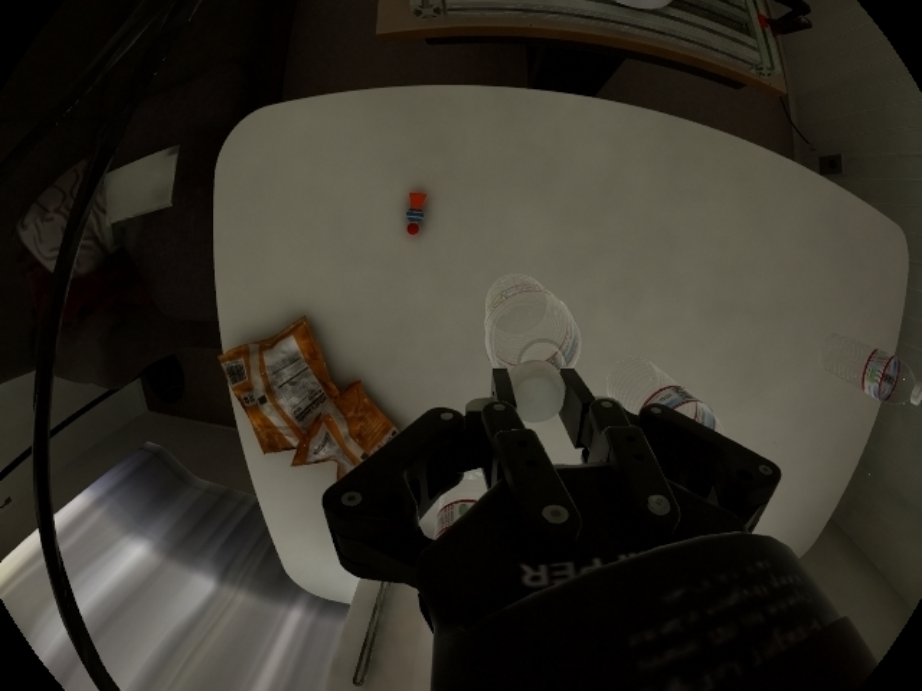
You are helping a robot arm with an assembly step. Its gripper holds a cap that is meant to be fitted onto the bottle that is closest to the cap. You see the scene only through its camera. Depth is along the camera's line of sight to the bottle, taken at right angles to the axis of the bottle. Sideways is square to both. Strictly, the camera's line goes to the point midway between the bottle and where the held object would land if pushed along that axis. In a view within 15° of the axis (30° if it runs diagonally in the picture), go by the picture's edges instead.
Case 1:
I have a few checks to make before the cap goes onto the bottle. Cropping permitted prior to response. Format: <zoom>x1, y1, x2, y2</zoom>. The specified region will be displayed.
<zoom>450, 290, 600, 440</zoom>
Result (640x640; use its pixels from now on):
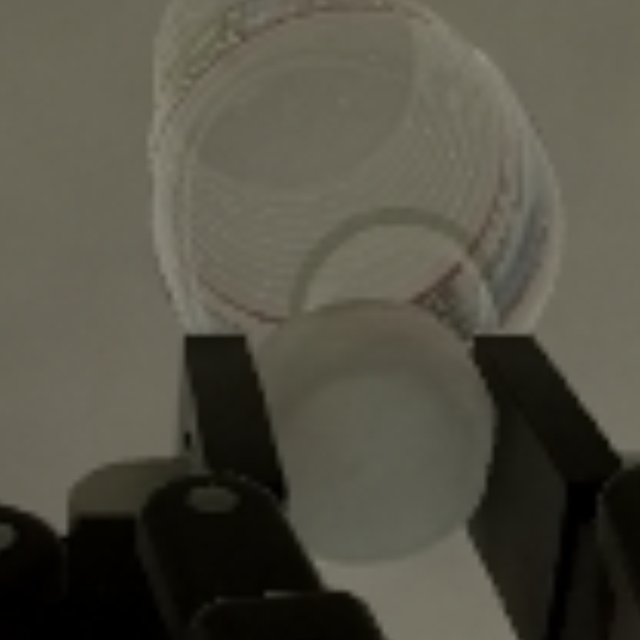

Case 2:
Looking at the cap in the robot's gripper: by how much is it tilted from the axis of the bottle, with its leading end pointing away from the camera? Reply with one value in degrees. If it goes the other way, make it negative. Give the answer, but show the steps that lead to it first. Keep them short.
If it were straight, the cap would be seen about 24° from end-on
It's seen about 28° from end-on
Its rear end leans 28 - 24 = 4° farther from the camera, so its leading end points closer to the camera
So: -4
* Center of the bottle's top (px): [409, 339]
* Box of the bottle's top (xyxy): [319, 252, 499, 423]
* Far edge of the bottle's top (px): [442, 416]
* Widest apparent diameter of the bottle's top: 183 px
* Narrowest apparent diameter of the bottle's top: 166 px
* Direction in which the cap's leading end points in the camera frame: [0.01, -0.33, 0.94]
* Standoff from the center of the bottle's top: 18.5 mm
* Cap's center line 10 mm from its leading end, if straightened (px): [368, 452]
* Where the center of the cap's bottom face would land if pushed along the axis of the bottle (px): [334, 356]
